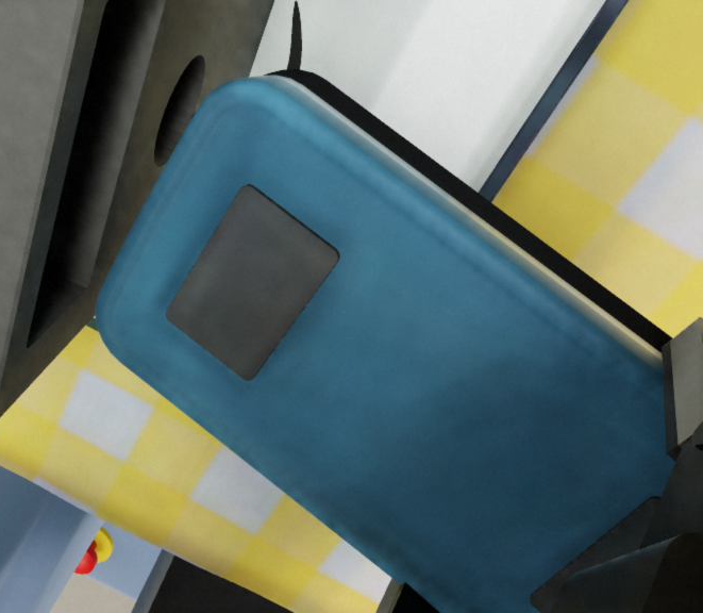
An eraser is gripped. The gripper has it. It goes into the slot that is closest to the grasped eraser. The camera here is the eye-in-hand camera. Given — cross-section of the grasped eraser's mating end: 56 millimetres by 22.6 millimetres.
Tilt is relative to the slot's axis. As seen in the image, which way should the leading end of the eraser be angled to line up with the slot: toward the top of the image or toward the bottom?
bottom
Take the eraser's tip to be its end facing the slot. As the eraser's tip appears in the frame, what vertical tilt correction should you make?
Tip tilted down
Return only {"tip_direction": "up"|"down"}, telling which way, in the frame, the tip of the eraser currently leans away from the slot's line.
{"tip_direction": "up"}
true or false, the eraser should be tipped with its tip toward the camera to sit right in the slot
true
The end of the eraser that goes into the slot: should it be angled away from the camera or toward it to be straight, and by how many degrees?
Toward the camera, 4°
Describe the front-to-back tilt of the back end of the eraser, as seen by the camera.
Leaning toward the camera
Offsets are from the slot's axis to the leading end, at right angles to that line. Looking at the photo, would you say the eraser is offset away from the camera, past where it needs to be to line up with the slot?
Yes
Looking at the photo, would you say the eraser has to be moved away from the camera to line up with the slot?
No
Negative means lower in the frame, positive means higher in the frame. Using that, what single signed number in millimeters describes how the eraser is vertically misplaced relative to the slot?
+2.7 mm
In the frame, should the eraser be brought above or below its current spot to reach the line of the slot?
Below
